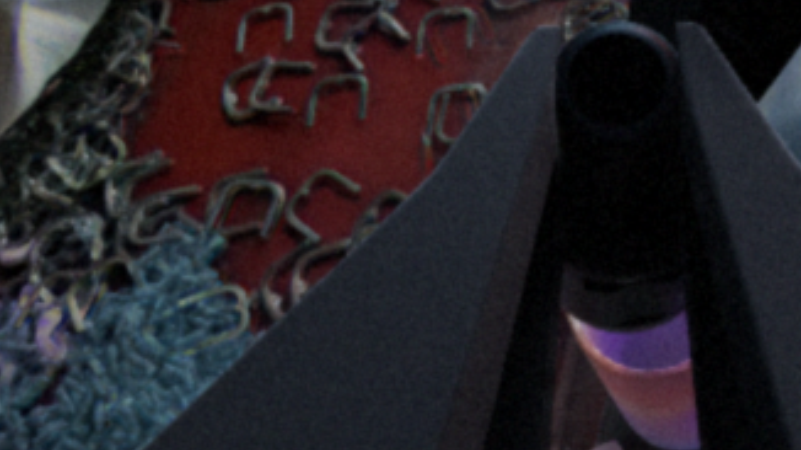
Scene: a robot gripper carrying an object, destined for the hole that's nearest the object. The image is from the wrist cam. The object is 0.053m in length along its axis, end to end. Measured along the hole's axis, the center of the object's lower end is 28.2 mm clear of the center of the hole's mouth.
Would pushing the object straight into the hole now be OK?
No. Tilt the object's back end 5° to the left and 6° away from the viewer, pivoting on its leading end. Shift the object 1.3 mm to the right and 2.0 mm away from the viewer. Then guide it straight in.
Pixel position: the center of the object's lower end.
[625, 234]
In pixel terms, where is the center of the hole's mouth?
[651, 281]
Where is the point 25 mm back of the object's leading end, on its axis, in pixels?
[622, 174]
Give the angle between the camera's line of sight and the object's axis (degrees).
17°
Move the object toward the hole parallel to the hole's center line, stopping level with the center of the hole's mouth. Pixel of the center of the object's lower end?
[648, 295]
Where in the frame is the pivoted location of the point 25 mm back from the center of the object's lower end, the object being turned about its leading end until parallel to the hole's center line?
[598, 162]
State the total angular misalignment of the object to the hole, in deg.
8°
